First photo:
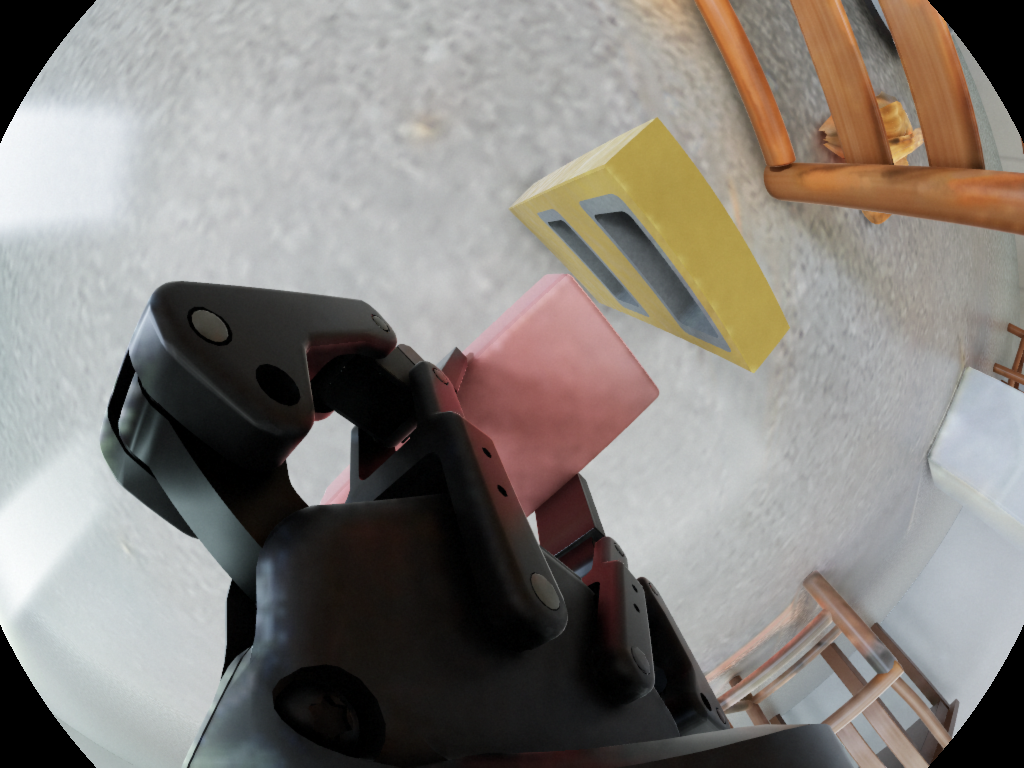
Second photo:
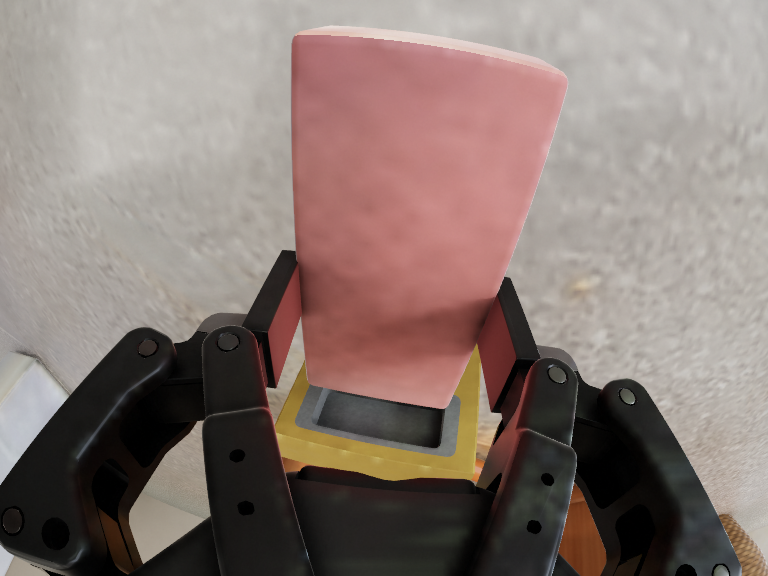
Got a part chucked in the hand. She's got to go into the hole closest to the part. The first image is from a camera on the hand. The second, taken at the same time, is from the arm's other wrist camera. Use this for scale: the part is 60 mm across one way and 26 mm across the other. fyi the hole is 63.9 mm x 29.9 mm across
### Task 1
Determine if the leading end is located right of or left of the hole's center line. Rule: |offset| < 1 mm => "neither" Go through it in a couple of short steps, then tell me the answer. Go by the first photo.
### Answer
Leading end at (607, 331), hole at (658, 275)
Gap along the axis ≈ 30.6 mm
Pushed straight in, it lands at (659, 275)
Its miss has a component of 0.8 px right
Scale that way ≈ 2.59 px/mm
Offset = 0.8 / 2.59 = 0.3 mm
Final answer: neither
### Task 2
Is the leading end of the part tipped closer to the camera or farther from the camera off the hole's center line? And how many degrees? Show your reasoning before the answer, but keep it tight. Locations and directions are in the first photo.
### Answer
Leading end at (607, 331)
50 mm back along its center line: (510, 422)
If it were straight, that would be at (516, 425)
The difference has a component of 2.6 px closer to the camera
At about 0.54 px/mm, that's 2.6 / 0.54 = 4.8 mm
Its rear end leans asin(4.8 / 50) = 6° that way, so its leading end points farther from the camera
Final answer: 6° farther
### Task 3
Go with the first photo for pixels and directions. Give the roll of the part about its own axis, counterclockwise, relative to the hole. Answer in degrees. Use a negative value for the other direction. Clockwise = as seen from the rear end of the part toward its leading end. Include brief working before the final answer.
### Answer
Across its leading end, its midline runs from (558, 271) to (647, 384)
Matched to the hole, that would run from (560, 271) to (645, 383)
So it's rolled about 3° counterclockwise
Final answer: +3
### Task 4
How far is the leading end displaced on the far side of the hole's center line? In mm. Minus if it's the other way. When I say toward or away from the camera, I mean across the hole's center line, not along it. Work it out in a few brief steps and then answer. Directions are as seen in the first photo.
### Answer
The first photo: leading end at (607, 331), hole at (658, 275)
The second photo: leading end at (380, 375), hole at (379, 412)
Let g be the gap along the axis, d the offset away from the first photo's camera, and s the offset to the right in the first photo
s ≈ 0.3 mm
In the first photo it looks 28.8 mm out along the axis: 0.95 g + 0.32 d = 28.8
In the second photo it looks 16.0 mm out along the axis: 0.54 g + 0.81 d - 0.23 s = 16.0
Solving: g = 30.5 mm, d = -0.5 mm
Final answer: -0.5
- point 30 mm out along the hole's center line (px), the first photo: (607, 329)
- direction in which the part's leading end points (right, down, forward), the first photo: [0.73, -0.68, -0.05]
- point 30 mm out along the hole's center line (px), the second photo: (381, 375)
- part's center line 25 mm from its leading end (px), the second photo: (386, 339)
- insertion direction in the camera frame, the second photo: [-0.03, 0.79, 0.62]
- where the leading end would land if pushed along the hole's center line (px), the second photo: (379, 413)
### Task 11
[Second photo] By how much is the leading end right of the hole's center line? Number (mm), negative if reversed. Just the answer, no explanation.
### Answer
-0.1
